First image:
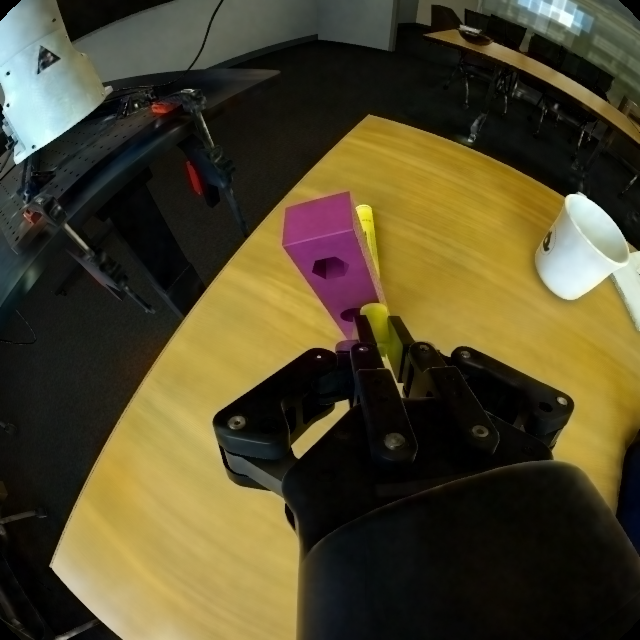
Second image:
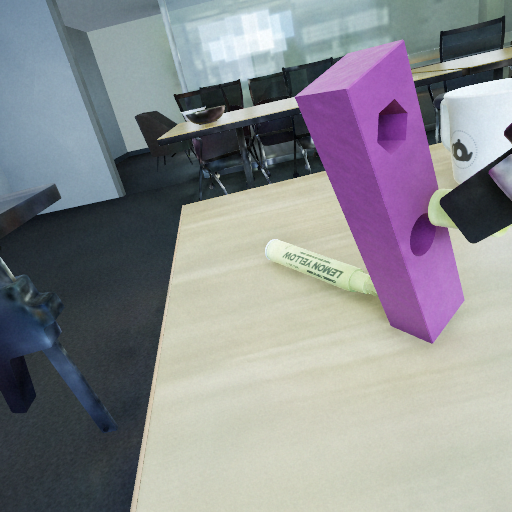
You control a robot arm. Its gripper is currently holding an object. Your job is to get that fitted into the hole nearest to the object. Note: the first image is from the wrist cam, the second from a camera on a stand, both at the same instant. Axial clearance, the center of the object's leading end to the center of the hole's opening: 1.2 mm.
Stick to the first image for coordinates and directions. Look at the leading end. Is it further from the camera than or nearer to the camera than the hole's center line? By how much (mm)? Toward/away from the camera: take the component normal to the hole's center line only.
nearer, 8 mm

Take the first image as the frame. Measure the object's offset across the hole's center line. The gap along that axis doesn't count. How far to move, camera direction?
8 mm away from the camera.

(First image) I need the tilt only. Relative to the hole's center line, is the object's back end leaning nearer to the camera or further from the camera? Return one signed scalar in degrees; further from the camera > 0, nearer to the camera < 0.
-3
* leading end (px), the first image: [373, 309]
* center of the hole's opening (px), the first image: [355, 315]
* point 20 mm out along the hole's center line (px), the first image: [357, 345]
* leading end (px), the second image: [438, 207]
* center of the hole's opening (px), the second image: [423, 234]
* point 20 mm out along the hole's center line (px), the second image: [470, 244]
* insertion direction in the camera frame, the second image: [-0.58, -0.23, 0.79]
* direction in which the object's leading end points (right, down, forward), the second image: [-0.55, -0.19, 0.81]
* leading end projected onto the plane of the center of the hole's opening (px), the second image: [436, 207]
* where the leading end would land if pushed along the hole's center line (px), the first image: [373, 308]
